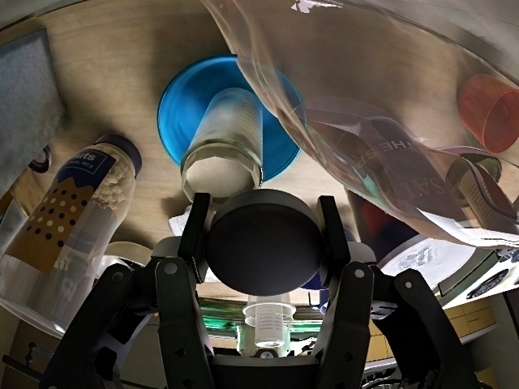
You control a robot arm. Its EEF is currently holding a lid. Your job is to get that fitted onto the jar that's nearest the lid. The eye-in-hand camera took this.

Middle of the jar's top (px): (218, 187)
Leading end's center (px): (264, 239)
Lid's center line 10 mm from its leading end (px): (264, 253)
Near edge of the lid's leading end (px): (273, 188)
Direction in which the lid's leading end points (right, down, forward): [0.01, -0.43, 0.91]
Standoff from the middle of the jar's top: 35.5 mm
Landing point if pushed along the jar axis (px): (264, 187)

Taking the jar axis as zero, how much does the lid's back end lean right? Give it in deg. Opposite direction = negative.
-2

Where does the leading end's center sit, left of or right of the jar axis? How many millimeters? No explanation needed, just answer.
Right, 25.0 mm

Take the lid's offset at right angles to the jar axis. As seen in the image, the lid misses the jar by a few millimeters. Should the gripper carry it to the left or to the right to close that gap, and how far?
To the left, 25.0 mm

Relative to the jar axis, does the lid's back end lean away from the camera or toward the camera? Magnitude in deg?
Toward, 18°

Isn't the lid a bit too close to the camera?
Yes
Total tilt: 18°
